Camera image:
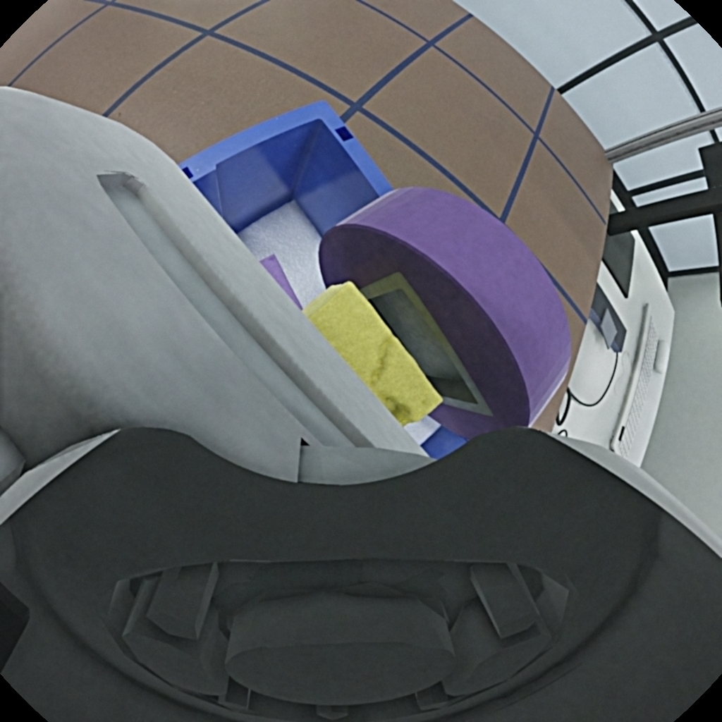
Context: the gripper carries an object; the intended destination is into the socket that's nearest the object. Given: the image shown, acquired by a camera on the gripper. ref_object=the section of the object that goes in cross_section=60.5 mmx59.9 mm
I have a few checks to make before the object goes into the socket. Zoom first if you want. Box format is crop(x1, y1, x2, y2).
crop(210, 130, 550, 470)
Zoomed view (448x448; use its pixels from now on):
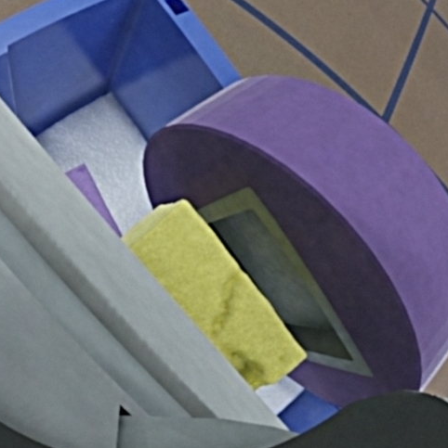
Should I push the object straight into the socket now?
Not yet. Swing the object's back end 12.4° nearer to the camera, pivoting on its leading end. Shift the object 14.4 mm toward the bottom of the picture and 18.4 mm further from the camera. Then slide it straight in.
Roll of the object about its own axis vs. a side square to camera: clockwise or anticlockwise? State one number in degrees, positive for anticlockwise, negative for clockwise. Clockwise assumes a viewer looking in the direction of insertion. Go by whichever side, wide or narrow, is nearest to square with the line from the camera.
-15.4
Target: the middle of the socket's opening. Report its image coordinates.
(261, 289)
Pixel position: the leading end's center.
(226, 268)
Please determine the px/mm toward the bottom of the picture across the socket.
2.6
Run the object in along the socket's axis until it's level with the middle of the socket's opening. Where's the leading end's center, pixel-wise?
(249, 247)
